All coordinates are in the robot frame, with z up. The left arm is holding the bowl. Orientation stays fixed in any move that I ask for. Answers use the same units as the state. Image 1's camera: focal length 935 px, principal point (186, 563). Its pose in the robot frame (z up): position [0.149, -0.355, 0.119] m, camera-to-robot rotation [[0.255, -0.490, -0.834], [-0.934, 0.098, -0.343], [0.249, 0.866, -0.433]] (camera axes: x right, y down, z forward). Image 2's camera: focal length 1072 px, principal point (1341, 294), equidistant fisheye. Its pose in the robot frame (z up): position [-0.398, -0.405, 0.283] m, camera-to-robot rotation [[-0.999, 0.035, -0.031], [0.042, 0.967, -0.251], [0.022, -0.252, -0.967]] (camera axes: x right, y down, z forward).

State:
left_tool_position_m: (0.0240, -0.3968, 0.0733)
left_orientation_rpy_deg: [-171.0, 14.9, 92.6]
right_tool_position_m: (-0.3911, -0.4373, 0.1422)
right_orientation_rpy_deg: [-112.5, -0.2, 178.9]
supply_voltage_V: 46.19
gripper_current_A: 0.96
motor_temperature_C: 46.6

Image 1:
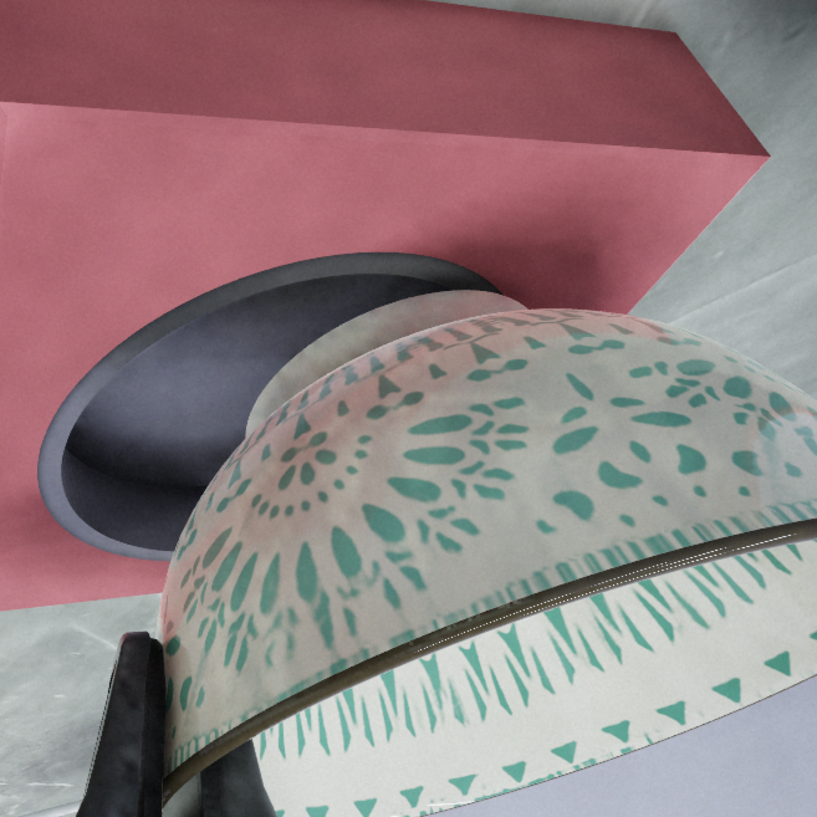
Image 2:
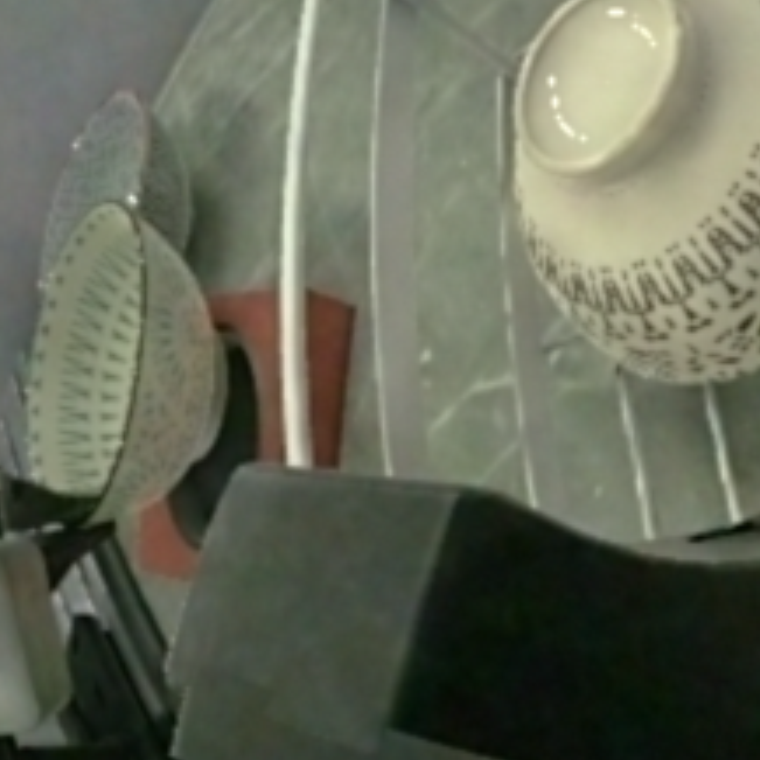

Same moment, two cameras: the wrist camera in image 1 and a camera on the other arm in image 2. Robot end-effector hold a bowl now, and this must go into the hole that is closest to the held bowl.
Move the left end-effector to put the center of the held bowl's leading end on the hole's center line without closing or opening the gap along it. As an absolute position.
(0.0115, -0.3804, 0.0733)
